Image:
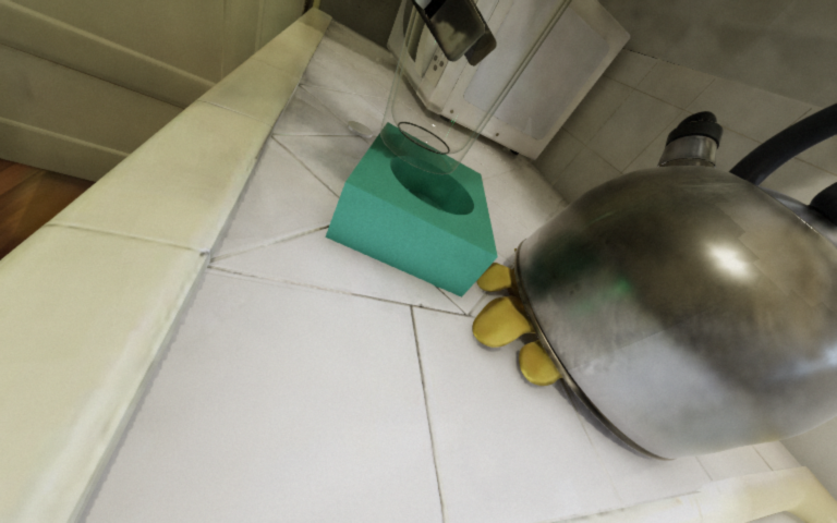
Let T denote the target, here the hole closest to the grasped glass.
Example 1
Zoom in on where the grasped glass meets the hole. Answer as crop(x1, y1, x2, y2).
crop(230, 0, 550, 320)
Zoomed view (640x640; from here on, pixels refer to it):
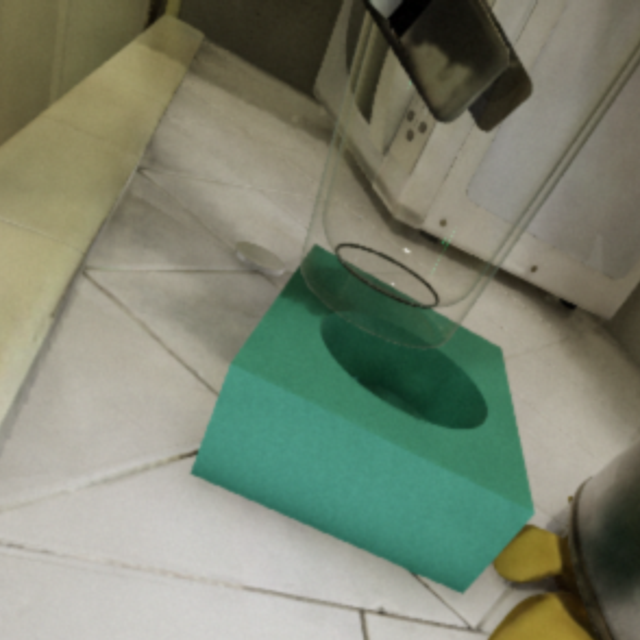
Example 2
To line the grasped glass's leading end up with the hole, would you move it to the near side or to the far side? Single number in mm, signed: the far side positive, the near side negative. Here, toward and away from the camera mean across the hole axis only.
-16.9
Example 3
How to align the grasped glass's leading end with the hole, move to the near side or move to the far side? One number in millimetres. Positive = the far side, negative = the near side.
-16.9
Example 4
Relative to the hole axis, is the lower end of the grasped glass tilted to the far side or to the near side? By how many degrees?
0°
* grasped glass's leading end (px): (374, 305)
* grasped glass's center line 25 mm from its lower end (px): (403, 243)
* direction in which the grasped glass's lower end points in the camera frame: [-0.43, 0.69, 0.59]
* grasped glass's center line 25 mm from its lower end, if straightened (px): (405, 244)
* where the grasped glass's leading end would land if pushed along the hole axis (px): (365, 323)
